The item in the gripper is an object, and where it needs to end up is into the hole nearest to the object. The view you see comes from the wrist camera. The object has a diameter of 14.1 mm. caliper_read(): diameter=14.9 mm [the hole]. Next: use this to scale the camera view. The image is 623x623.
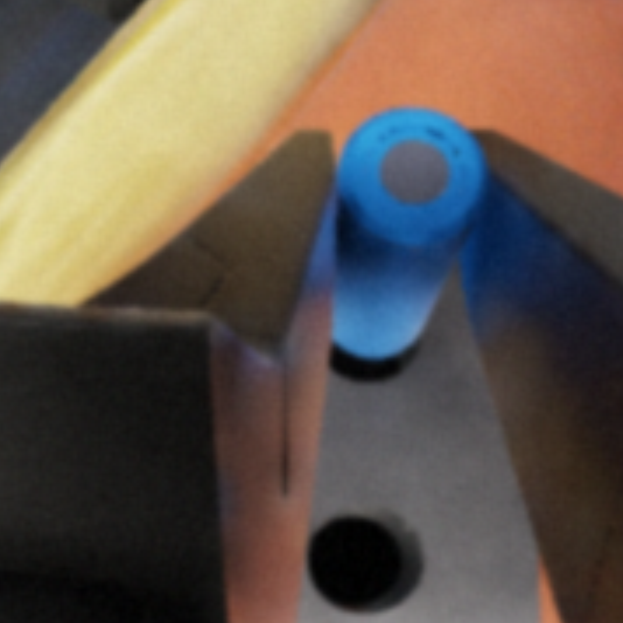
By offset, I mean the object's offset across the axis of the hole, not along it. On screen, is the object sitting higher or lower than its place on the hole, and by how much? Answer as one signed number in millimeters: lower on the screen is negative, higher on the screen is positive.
+2.8 mm
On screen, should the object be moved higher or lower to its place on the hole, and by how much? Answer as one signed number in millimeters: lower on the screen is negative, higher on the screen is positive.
-2.8 mm
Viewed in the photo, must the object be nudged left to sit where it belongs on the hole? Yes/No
Yes
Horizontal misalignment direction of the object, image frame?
right
